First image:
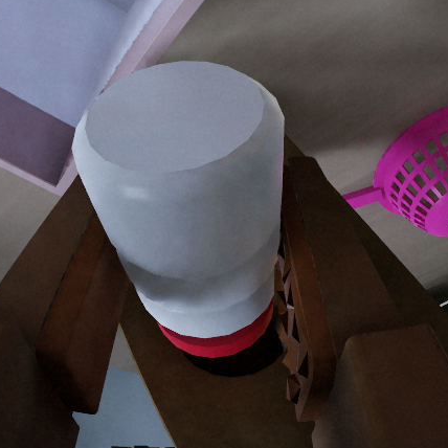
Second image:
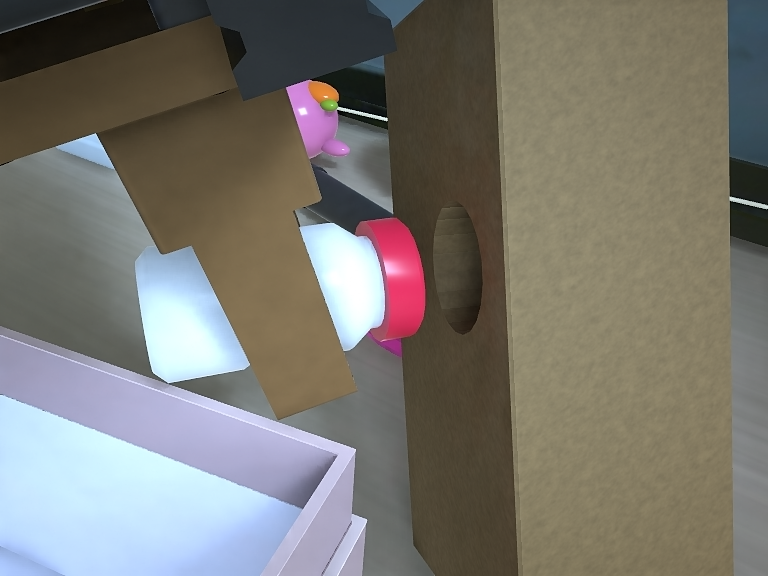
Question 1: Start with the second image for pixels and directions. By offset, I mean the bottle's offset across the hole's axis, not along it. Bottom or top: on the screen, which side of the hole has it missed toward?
bottom
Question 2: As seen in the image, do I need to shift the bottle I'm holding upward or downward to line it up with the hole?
upward
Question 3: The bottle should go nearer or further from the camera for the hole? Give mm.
Further, 3.2 mm.
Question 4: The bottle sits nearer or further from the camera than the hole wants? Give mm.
Nearer, 3.2 mm.
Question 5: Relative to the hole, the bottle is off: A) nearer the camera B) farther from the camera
A
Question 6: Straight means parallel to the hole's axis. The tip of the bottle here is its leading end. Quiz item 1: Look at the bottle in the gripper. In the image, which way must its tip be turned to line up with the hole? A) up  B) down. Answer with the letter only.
B
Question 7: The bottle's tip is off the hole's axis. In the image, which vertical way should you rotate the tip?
Down
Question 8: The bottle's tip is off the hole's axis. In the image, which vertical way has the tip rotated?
Up
